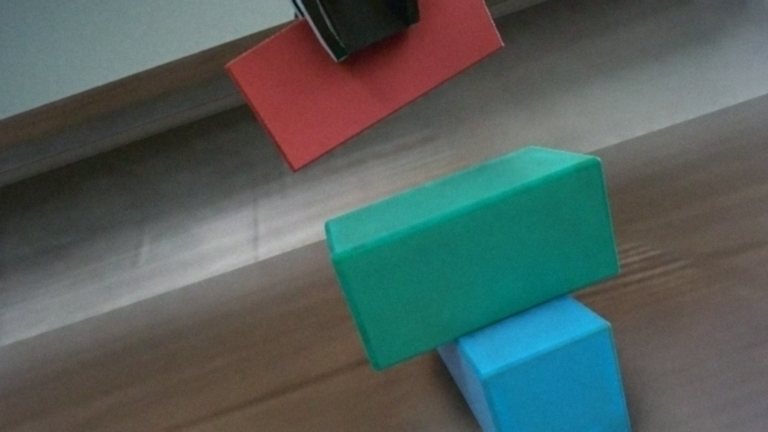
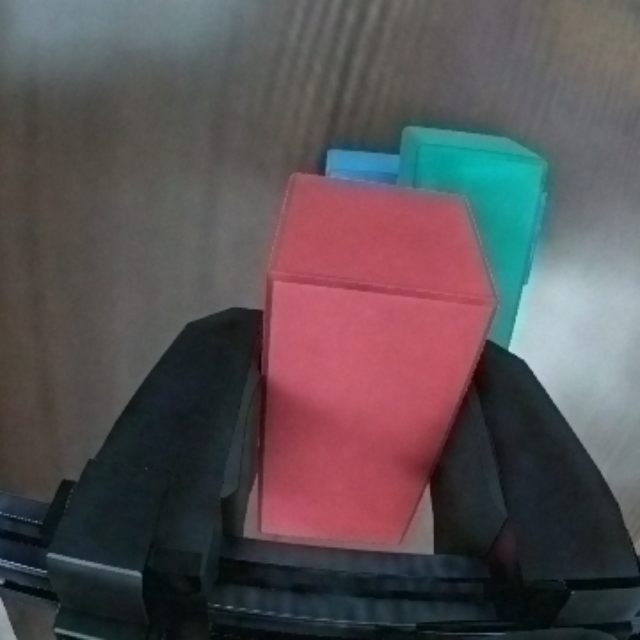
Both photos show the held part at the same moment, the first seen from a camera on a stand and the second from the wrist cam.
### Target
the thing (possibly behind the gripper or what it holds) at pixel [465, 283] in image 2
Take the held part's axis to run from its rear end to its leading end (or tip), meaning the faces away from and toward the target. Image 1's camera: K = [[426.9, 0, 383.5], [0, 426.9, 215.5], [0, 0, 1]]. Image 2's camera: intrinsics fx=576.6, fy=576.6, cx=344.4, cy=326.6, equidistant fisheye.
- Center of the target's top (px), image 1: [447, 191]
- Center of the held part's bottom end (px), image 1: [390, 110]
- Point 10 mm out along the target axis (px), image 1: [435, 151]
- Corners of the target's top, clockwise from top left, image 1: [321, 221], [531, 143], [605, 154], [328, 259]
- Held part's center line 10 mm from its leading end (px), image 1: [372, 77]
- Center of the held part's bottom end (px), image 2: [353, 326]
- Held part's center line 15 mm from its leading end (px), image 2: [352, 382]
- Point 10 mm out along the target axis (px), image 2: [475, 302]
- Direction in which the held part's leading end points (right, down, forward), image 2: [0.03, -0.64, 0.77]
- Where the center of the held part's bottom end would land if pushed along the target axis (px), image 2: [350, 284]
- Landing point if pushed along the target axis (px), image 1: [411, 177]
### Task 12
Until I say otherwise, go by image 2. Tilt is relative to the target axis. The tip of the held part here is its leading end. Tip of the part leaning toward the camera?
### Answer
Yes
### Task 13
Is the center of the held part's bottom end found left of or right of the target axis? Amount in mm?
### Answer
24.7 mm left
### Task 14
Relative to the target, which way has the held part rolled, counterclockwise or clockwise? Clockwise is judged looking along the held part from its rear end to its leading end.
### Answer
Clockwise
